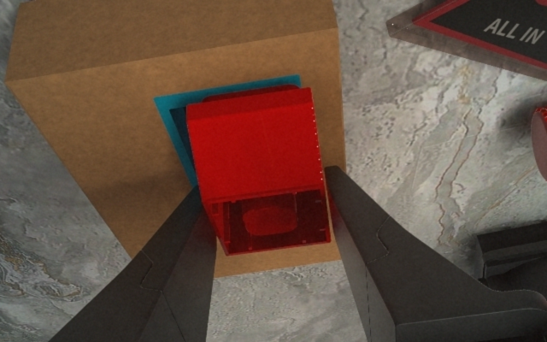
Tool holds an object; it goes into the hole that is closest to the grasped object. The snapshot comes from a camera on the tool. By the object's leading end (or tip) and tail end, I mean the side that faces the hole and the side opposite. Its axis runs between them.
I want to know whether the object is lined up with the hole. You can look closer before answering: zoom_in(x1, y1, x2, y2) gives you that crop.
zoom_in(70, 0, 360, 290)
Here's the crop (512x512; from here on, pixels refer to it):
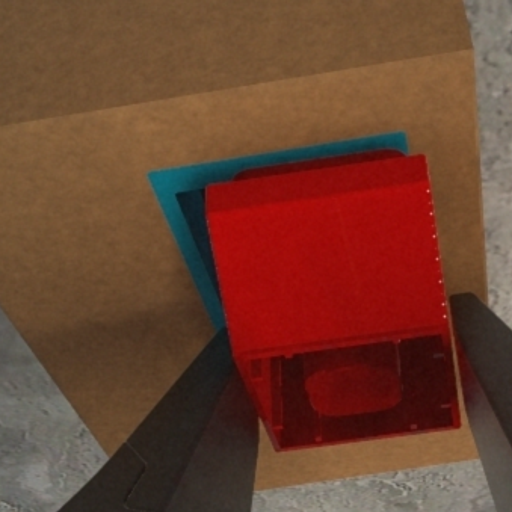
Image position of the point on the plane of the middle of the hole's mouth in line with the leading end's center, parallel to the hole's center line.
[343, 264]
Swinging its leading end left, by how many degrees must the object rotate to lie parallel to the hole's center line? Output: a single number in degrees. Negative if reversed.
1
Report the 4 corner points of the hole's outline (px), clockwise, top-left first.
[173, 193], [390, 158], [425, 375], [260, 399]
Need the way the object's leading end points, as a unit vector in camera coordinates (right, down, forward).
[-0.08, -0.83, 0.56]
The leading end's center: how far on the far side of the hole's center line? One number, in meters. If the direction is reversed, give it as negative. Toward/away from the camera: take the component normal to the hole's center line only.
-0.0084
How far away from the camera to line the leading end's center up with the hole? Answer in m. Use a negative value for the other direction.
0.0084
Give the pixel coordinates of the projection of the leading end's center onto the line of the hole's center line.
[316, 302]
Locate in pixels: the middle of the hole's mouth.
[316, 296]
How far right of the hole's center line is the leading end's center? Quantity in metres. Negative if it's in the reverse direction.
0.0052
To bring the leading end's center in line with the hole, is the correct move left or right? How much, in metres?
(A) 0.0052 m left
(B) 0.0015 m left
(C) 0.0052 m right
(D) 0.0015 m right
A
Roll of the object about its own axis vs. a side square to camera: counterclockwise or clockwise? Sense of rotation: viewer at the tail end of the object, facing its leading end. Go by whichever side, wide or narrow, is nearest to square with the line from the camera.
Counterclockwise
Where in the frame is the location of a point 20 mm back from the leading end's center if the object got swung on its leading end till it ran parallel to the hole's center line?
[355, 372]
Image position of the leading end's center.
[344, 270]
